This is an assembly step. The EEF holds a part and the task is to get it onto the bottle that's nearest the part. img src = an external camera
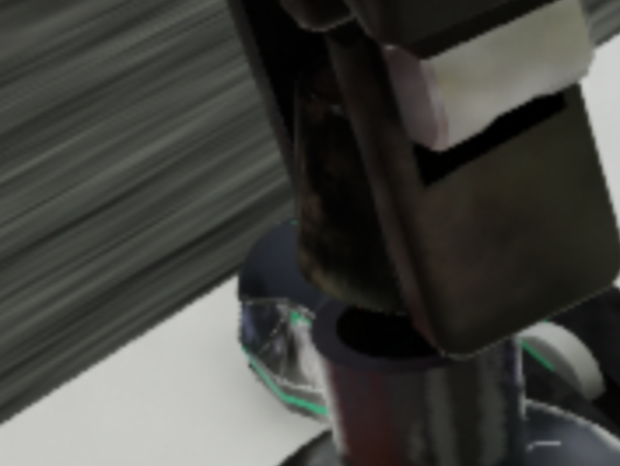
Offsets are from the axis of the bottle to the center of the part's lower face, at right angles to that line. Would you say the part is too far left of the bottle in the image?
No
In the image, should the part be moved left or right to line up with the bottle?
Left
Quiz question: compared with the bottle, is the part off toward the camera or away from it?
Away from it
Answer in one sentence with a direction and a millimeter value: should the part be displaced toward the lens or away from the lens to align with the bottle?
It should be displaced 2 mm toward the lens.
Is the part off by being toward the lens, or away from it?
Away from the lens, 2 mm.
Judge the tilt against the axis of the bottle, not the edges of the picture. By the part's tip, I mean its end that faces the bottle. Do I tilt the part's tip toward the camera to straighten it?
No.
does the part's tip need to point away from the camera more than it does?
yes
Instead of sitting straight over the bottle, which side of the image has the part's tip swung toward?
Left
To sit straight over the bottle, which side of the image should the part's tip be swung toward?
Right
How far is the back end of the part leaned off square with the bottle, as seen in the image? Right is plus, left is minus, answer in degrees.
8°
